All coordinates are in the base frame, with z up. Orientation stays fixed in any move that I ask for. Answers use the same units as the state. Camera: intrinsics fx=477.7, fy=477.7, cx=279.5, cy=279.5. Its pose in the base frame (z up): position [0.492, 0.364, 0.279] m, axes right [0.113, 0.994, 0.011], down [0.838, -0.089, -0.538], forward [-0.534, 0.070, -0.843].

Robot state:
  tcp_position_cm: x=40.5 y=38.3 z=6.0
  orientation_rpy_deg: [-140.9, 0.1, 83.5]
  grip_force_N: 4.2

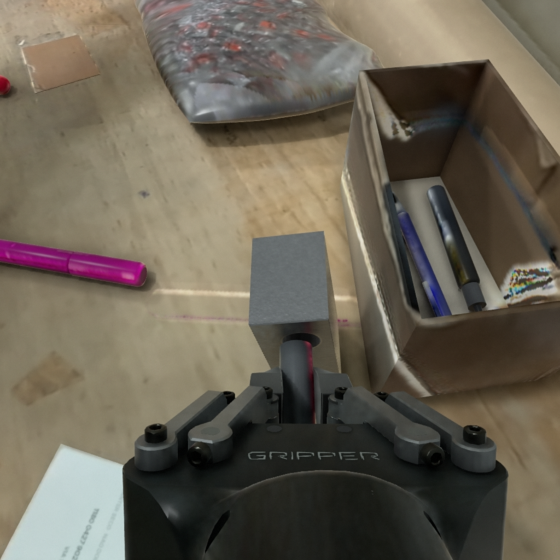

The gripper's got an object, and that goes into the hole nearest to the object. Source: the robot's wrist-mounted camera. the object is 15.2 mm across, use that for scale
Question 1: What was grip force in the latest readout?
4.2 N
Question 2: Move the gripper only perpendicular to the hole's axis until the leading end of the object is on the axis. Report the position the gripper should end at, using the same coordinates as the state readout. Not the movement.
x=40.5 y=38.6 z=6.0
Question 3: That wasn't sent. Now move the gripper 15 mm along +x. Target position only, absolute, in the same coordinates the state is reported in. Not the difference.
x=42.0 y=38.3 z=6.0
